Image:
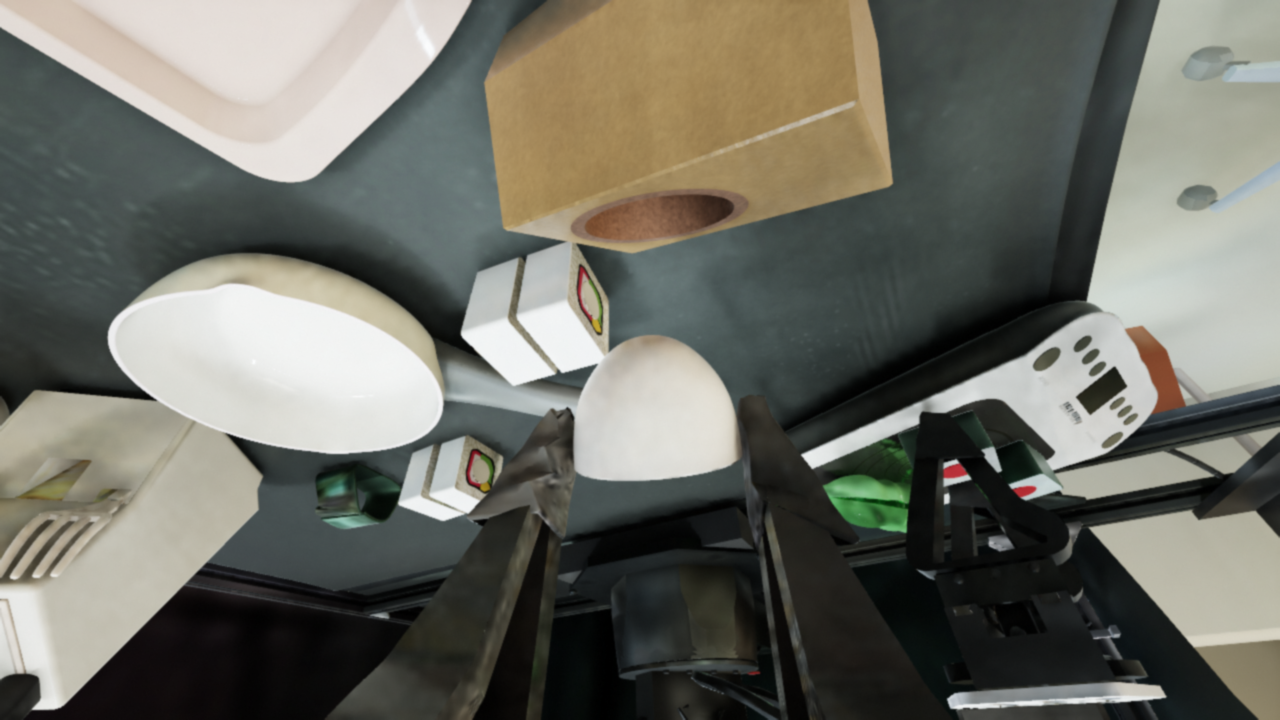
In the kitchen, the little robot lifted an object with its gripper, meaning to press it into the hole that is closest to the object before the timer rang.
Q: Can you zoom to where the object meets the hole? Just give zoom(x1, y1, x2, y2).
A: zoom(350, 50, 780, 480)
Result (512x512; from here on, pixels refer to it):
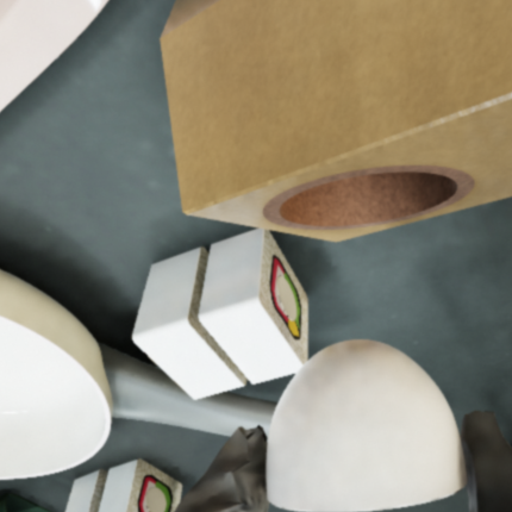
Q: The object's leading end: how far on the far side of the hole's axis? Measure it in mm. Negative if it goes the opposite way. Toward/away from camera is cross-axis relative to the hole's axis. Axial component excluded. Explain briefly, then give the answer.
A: Leading end at (353, 340), hole at (367, 203)
Gap along the axis ≈ 29.4 mm
Pushed straight in, it lands at (335, 193)
Its miss has a component of 14.3 px to the near side
Scale that way ≈ 1.33 px/mm
Offset = 14.3 / 1.33 = 10.8 mm
So: -10.8
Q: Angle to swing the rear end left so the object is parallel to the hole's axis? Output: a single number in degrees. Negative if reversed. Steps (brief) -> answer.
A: Leading end at (353, 340)
30 mm back along its center line: (367, 490)
If it were straight, that would be at (371, 488)
The difference has a component of 4.7 px left
At about 5.0 px/mm, that's 4.7 / 5.0 = 0.9 mm
Its rear end leans asin(0.9 / 30) = 2° that way, so its leading end points right
So: -2
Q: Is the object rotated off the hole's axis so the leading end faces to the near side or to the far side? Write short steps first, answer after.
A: Leading end at (353, 340)
30 mm back along its center line: (367, 490)
If it were straight, that would be at (371, 488)
The difference has a component of 2.0 px to the near side
At about 1.24 px/mm, that's 2.0 / 1.24 = 1.6 mm
Its rear end leans asin(1.6 / 30) = 3° that way, so its leading end points to the far side
So: far side
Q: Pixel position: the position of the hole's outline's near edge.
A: (367, 174)
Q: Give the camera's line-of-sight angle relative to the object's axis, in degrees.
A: 86°
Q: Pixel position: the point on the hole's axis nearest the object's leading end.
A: (384, 337)
